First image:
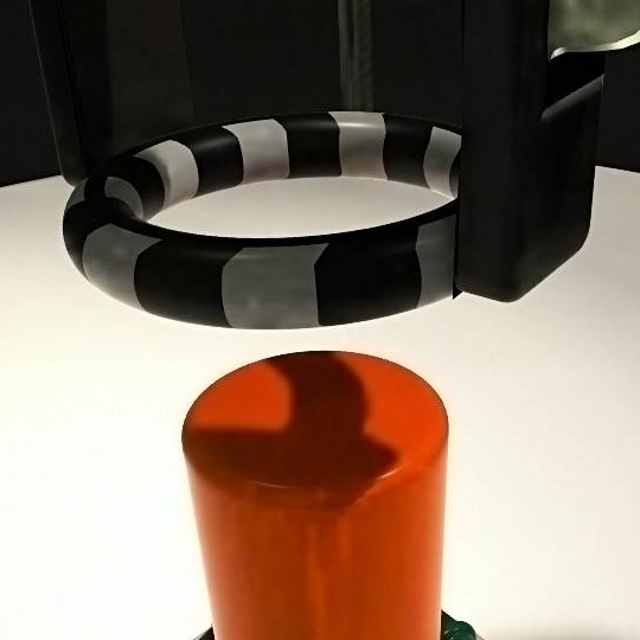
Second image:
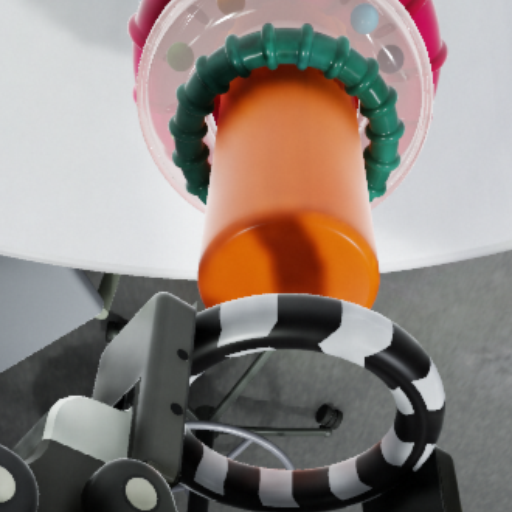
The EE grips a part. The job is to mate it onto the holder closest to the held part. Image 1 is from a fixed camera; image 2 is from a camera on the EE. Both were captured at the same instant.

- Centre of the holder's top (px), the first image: [314, 406]
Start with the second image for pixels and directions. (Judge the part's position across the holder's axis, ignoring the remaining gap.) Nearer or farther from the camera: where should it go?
nearer
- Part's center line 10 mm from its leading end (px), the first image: [296, 166]
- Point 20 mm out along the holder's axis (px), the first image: [306, 286]
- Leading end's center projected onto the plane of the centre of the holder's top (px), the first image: [313, 414]
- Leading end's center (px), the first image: [302, 238]
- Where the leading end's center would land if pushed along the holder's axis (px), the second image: [287, 299]
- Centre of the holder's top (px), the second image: [288, 292]
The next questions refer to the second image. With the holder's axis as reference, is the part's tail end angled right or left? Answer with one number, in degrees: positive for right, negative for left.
-0.6
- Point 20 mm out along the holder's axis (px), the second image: [288, 358]
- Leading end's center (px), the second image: [288, 396]
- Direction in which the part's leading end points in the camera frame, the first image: [0.04, 0.87, 0.49]
